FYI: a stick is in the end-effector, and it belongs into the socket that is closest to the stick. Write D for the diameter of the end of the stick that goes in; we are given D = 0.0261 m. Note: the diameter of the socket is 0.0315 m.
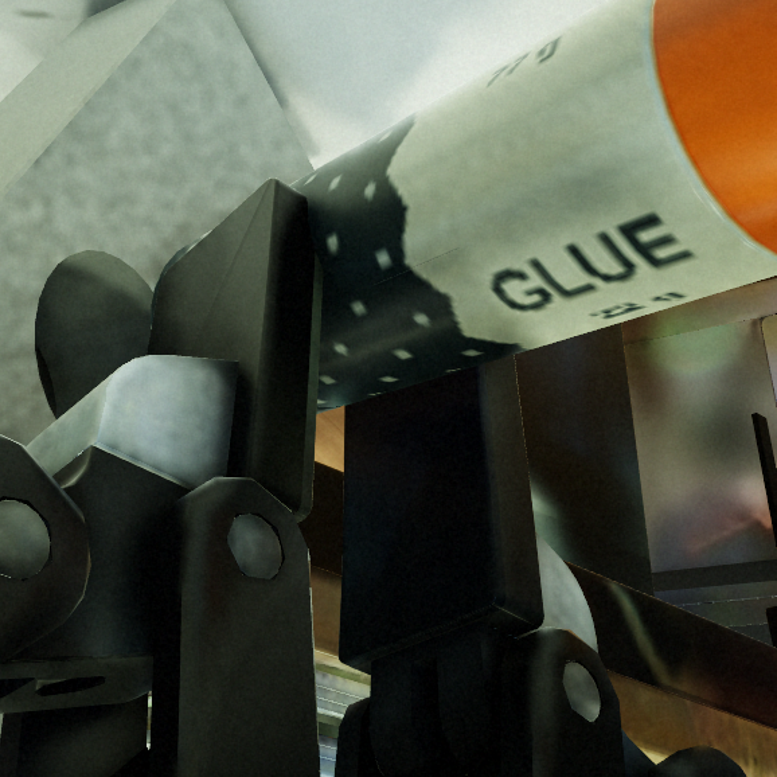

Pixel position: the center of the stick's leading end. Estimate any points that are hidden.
(236, 332)
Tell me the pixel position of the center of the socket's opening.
(115, 361)
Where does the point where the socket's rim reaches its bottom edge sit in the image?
(145, 474)
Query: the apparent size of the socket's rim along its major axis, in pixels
232
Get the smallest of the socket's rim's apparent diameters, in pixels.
140
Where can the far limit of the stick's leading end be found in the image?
(308, 309)
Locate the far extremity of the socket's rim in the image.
(178, 345)
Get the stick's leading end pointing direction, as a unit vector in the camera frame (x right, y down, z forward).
[-0.57, 0.28, 0.78]
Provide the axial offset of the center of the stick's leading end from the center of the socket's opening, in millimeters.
18.9
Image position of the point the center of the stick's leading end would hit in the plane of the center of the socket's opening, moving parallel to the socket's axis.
(121, 363)
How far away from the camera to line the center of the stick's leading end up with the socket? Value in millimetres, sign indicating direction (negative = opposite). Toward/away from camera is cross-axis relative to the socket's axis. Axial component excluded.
-1.2
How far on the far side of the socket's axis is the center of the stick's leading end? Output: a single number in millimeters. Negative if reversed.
1.2
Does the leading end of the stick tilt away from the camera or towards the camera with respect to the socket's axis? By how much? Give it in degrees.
23 degrees away
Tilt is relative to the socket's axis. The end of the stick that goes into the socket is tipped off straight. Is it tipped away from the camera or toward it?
away
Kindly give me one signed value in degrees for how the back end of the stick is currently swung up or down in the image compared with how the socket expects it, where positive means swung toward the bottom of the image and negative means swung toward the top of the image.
-6°
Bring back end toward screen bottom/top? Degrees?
Toward screen bottom, 6°
